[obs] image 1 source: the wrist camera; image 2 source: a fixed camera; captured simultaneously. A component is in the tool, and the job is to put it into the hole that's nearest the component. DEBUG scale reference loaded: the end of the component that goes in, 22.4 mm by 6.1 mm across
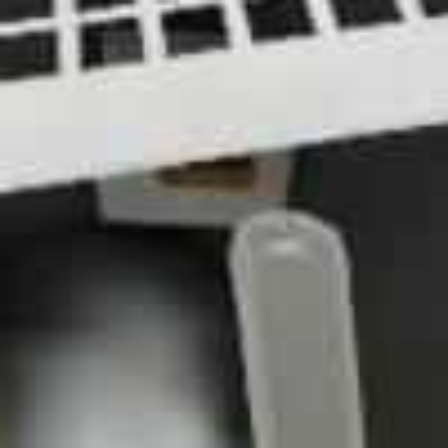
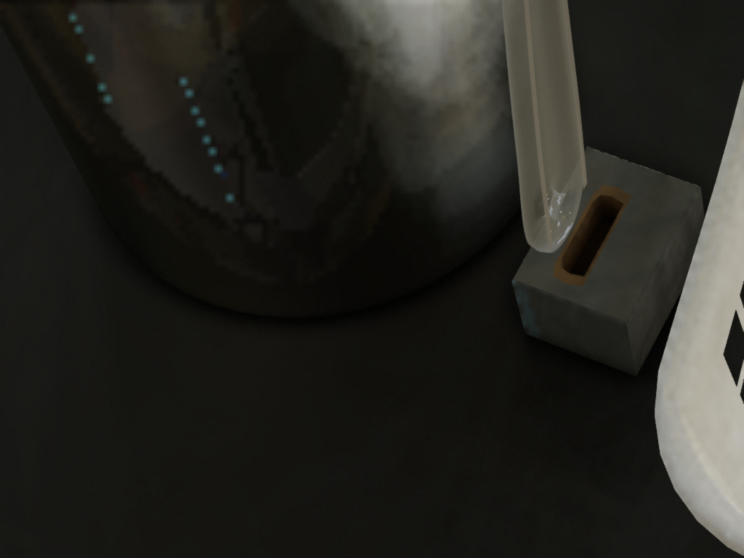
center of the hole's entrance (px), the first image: [207, 172]
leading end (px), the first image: [282, 219]
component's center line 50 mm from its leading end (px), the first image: [297, 340]
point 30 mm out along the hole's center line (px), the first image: [223, 238]
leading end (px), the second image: [558, 235]
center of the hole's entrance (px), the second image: [590, 234]
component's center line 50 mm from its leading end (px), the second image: [545, 105]
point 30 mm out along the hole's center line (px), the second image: [577, 169]
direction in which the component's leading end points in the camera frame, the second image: [0.11, 0.56, 0.82]
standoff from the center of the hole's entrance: 21.9 mm
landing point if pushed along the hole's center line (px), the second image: [568, 281]
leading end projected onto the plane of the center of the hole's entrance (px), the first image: [268, 172]
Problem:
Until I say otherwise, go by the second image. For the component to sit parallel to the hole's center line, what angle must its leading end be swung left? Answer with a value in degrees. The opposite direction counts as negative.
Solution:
-3.8
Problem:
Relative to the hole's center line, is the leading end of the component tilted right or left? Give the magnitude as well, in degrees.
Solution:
left, 3.8°
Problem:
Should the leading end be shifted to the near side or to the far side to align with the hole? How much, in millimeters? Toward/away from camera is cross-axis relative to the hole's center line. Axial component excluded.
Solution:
far side, 11.6 mm
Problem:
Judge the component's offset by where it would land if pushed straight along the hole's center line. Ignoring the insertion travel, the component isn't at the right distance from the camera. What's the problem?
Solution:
It's too close to the camera.
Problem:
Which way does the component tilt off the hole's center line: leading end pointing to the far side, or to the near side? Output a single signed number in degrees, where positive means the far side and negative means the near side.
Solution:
-3.6
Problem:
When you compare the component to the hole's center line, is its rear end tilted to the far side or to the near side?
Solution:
far side
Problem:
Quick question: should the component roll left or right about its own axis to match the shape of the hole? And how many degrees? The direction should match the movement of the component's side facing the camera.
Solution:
left, 1.8°
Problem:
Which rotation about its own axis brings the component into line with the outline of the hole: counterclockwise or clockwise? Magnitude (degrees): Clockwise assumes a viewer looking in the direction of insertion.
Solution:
clockwise, 1.8°
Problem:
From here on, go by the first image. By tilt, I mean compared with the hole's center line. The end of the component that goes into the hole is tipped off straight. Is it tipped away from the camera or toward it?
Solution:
away
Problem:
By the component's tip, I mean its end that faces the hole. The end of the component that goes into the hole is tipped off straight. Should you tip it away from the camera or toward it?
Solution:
toward
